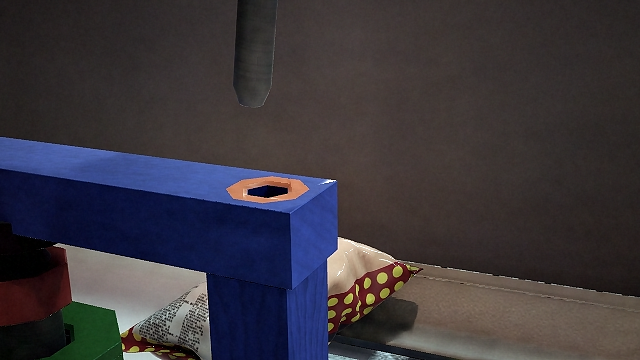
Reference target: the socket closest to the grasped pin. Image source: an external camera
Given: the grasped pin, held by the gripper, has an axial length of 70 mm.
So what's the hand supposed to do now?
Swing the grasped pin's back end 6 degrees left and 5 degrees to the far side, pivoting on its lower end. Move the grasped pin 4 mm right and 7 mm to the far side. Then push it straight in.
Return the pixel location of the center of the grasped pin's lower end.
[250, 104]
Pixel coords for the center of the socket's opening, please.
[267, 189]
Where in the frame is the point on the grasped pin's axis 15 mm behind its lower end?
[254, 47]
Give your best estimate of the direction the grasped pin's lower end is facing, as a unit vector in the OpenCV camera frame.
[-0.10, 0.92, 0.38]
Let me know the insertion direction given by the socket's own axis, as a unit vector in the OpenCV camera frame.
[0.01, 0.95, 0.31]
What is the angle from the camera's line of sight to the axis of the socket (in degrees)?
72
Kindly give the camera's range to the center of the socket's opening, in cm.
21.3 cm
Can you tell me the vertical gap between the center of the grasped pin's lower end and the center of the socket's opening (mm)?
26
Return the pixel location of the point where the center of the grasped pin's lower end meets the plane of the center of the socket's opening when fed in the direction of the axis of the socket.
[254, 197]
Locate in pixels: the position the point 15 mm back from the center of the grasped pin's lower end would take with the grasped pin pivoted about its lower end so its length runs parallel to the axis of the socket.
[248, 46]
